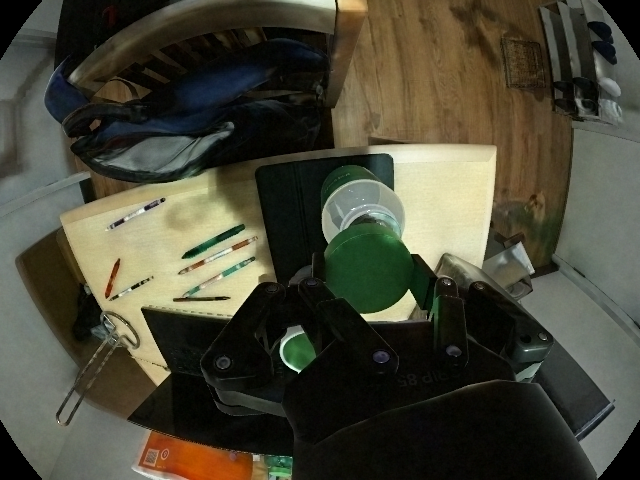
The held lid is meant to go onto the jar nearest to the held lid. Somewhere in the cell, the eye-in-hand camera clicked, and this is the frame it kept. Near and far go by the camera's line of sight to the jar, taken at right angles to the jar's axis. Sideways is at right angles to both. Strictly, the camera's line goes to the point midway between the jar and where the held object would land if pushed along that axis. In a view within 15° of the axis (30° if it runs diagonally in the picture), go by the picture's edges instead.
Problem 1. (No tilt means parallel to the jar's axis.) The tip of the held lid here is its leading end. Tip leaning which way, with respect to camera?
Away from the camera.
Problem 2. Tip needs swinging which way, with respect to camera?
Toward the camera.
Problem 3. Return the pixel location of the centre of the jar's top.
[373, 240]
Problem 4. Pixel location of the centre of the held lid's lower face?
[365, 264]
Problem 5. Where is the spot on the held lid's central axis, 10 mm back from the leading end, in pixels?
[367, 271]
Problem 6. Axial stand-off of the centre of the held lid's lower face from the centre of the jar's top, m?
0.033 m
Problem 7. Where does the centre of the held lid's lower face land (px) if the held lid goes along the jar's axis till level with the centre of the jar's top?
[358, 243]
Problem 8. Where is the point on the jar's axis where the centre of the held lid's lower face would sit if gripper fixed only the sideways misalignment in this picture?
[382, 260]
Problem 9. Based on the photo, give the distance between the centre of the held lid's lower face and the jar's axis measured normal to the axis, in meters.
0.012 m
